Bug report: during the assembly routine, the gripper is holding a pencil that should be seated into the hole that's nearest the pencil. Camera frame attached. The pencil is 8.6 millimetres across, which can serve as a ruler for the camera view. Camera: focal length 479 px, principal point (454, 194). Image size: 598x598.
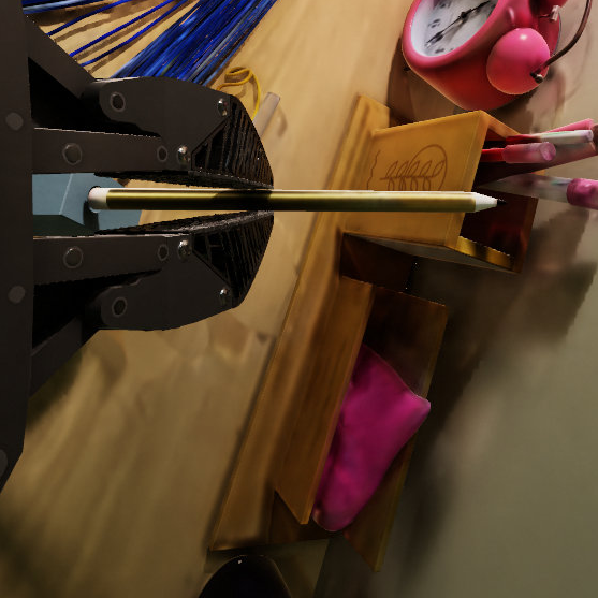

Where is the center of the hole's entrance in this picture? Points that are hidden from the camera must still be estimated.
(96, 199)
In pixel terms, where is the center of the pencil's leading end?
(93, 198)
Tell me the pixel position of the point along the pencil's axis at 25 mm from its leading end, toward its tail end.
(162, 199)
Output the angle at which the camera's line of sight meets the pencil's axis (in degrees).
60°
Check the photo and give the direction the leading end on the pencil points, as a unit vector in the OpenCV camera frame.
[-0.99, -0.01, -0.12]
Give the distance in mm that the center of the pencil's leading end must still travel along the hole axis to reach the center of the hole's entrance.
2.0 mm
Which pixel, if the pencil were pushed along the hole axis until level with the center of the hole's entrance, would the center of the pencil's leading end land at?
(87, 198)
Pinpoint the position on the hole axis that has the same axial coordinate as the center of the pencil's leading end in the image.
(101, 199)
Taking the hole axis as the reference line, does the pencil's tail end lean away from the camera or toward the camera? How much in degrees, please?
Away, 1°
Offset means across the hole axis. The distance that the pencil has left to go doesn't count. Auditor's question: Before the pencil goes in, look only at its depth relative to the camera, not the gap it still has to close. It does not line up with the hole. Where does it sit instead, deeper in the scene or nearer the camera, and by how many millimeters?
Nearer the camera, 5.2 mm
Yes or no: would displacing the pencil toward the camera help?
No
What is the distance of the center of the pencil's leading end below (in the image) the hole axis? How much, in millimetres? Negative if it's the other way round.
-0.1
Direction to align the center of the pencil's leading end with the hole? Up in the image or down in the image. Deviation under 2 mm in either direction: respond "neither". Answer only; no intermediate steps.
neither
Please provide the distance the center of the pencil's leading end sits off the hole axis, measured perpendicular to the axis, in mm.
5.2 mm
